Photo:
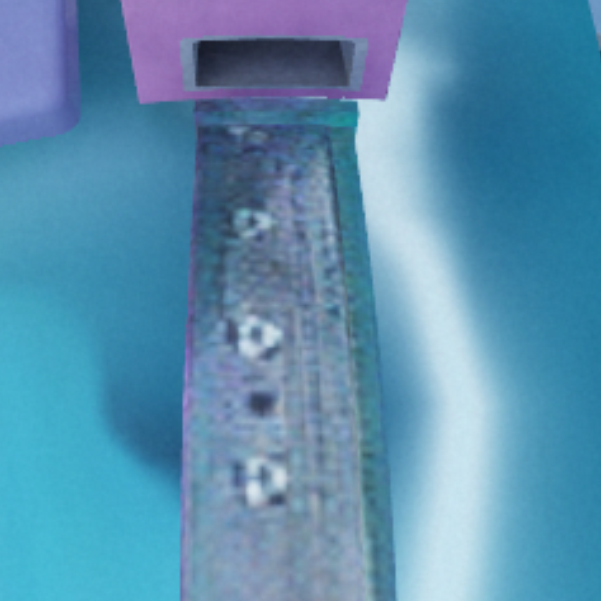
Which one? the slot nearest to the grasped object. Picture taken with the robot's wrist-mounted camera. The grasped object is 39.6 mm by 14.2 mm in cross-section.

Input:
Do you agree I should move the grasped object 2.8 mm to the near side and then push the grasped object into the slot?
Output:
Yes. It's already straight, so go ahead.
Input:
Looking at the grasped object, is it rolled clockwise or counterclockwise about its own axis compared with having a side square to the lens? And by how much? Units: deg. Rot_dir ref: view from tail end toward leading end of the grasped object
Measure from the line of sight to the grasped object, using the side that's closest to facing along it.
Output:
3° clockwise
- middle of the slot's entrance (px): (273, 62)
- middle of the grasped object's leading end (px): (275, 116)
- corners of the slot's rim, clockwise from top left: (192, 41), (355, 41), (349, 86), (196, 87)
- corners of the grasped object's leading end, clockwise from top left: (194, 97), (357, 98), (351, 137), (198, 137)
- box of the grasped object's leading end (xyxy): [194, 97, 357, 137]
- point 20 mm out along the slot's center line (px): (277, 105)
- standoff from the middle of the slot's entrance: 21.1 mm
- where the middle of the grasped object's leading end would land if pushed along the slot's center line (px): (272, 70)
